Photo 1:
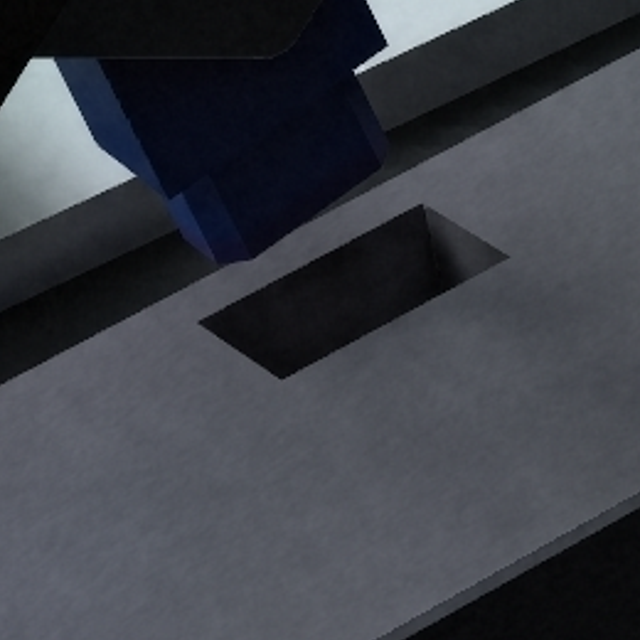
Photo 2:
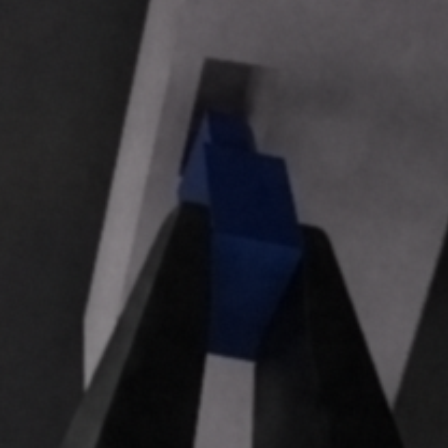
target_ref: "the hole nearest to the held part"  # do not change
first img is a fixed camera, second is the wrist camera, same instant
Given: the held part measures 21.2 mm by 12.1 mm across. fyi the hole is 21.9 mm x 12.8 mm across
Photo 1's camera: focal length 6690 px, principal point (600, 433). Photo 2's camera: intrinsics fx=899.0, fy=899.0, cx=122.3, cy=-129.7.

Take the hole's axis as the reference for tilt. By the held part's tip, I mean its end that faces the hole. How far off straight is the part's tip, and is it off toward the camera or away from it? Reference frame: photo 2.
9°, toward the camera
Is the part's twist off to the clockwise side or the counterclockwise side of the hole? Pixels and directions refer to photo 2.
clockwise
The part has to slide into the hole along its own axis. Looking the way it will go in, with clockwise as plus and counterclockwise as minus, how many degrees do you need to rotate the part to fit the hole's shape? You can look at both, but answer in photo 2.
-3°
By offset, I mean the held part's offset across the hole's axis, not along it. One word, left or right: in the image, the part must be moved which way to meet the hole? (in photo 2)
right
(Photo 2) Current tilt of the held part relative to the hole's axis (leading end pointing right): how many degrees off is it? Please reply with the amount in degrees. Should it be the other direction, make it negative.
+6
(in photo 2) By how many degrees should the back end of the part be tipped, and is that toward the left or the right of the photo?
6°, toward the right.
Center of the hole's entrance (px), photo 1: (353, 290)
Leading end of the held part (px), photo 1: (292, 195)
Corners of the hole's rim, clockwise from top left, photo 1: (195, 322), (422, 202), (511, 257), (281, 380)
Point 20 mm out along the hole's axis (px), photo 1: (298, 73)
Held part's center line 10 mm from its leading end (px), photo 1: (244, 98)
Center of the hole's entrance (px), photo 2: (228, 123)
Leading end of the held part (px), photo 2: (216, 156)
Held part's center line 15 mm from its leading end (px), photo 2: (225, 230)
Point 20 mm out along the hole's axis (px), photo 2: (252, 193)
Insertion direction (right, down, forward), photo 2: [-0.05, -0.23, 0.97]
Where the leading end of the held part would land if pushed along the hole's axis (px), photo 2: (208, 128)
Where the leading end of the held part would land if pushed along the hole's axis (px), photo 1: (315, 284)
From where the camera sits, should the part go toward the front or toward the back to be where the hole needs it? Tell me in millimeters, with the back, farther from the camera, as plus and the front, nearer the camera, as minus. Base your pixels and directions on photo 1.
-2.2 mm
